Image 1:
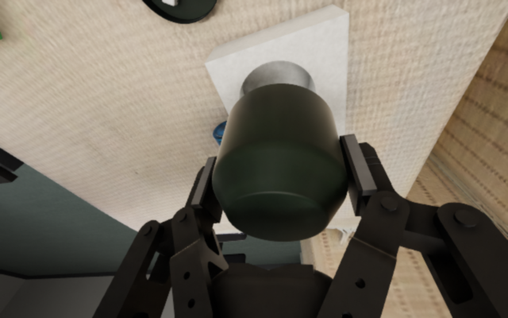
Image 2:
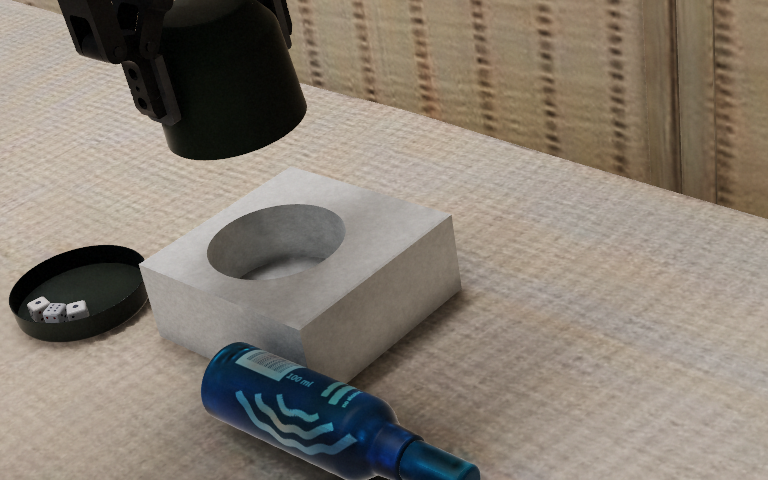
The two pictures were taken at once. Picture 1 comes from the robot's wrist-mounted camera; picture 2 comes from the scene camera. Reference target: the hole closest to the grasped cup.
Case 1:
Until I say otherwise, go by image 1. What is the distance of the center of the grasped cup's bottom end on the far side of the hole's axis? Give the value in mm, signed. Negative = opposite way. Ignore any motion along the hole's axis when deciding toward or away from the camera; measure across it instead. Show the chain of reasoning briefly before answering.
Image 1: leading end at (278, 135), hole at (276, 101)
Image 2: leading end at (236, 122), hole at (276, 240)
Let g be the gap along the axis, d the offset away from image 1's camera, and s the offset to the right in image 1
s ≈ -1.1 mm
In image 1 it looks 23.9 mm out along the axis: 0.48 g + 0.88 d = 23.9
In image 2 it looks 65.2 mm out along the axis: 0.86 g - 0.44 d + 0.25 s = 65.2
Solving: g = 70.4 mm, d = -11.2 mm
So: -11.2
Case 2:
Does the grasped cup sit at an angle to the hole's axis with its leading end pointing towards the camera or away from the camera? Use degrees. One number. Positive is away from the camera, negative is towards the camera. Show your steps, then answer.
If it were straight, the grasped cup would be seen about 39° from end-on
It's seen about 38° from end-on
Its tail end leans 39 - 38 = 1° towards the camera, so its leading end points away from the camera
So: 1
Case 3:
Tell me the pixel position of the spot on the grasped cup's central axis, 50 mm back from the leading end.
(276, 193)
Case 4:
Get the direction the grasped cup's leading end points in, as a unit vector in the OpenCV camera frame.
[0.11, -0.70, 0.70]
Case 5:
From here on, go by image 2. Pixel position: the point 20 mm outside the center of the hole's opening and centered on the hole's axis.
(269, 209)
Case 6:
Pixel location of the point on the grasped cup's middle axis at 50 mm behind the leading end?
(209, 36)
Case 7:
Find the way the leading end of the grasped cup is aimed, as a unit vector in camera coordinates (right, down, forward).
[0.21, 0.82, 0.54]
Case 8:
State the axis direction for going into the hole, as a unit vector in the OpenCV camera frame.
[0.15, 0.84, 0.52]
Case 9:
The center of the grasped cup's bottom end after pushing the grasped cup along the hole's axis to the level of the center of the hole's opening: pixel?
(262, 234)
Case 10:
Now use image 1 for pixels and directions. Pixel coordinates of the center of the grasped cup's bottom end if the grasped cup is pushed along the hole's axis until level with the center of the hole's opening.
(274, 91)
